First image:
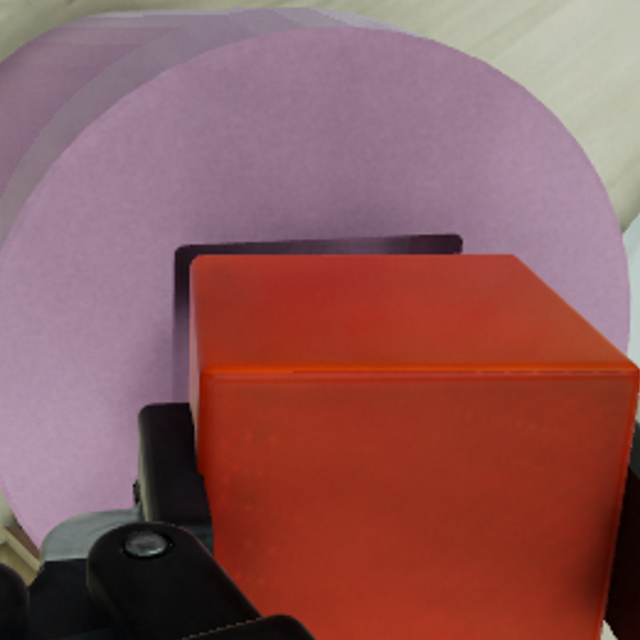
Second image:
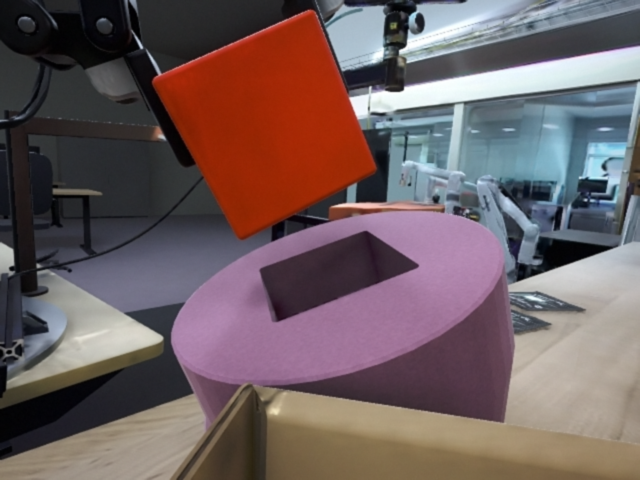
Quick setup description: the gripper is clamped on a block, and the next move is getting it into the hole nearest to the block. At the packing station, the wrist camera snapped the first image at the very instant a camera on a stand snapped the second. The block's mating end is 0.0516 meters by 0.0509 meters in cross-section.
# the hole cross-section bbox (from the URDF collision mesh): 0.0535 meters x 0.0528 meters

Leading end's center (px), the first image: (345, 404)
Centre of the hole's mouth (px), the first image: (312, 375)
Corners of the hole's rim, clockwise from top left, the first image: (172, 245), (463, 233), (436, 491), (171, 508)
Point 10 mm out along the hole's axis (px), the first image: (326, 396)
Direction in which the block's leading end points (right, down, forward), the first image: [0.02, -0.37, 0.93]
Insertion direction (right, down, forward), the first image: [-0.13, -0.40, 0.91]
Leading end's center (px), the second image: (297, 197)
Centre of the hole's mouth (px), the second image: (328, 267)
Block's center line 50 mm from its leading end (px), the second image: (235, 69)
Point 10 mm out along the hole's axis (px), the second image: (321, 245)
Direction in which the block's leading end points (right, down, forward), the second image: [0.41, 0.86, 0.30]
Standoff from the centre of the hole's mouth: 29.2 mm
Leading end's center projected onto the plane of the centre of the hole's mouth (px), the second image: (318, 264)
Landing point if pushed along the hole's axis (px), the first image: (301, 340)
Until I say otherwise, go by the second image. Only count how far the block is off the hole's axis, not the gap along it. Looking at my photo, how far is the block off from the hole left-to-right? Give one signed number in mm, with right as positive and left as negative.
-3.5 mm
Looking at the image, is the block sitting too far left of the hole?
Yes
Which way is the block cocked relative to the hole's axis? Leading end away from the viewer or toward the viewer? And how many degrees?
Toward, 1°
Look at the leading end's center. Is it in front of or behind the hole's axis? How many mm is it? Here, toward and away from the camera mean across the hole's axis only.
Behind, 6.7 mm
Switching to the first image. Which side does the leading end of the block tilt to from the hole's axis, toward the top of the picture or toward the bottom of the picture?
Down
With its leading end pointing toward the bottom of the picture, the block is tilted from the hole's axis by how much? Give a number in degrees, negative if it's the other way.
2
